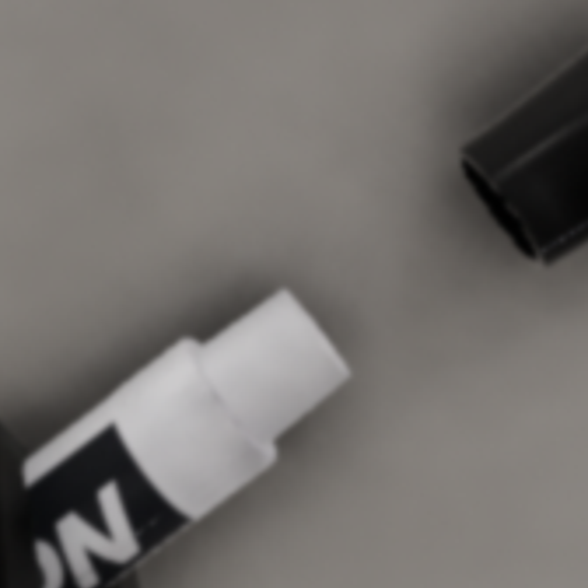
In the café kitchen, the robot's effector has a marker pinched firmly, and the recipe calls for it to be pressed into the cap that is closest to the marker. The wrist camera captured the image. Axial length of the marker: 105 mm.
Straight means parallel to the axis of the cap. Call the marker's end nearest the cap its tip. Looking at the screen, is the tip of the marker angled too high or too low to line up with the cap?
Too high
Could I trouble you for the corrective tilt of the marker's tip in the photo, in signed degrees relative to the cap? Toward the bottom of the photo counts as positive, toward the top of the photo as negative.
+4°
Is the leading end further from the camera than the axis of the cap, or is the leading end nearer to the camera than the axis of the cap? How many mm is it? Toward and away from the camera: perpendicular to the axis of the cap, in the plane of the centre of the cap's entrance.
Can't tell exactly from this view: somewhere between 4 mm nearer and 8 mm further. A closer look or another angle would help.
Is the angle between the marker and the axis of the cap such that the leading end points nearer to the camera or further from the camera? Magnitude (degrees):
1° nearer
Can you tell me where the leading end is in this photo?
(316,332)
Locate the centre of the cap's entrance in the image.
(498,209)
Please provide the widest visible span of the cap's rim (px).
126
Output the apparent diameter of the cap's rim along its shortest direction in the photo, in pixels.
17
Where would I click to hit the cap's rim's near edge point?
(506,204)
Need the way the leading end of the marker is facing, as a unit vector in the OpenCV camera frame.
[0.78, -0.62, -0.11]
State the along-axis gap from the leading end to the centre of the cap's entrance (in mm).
24
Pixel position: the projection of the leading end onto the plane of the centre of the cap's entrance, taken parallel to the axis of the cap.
(496,212)
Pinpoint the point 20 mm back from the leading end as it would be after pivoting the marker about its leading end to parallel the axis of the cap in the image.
(169,429)
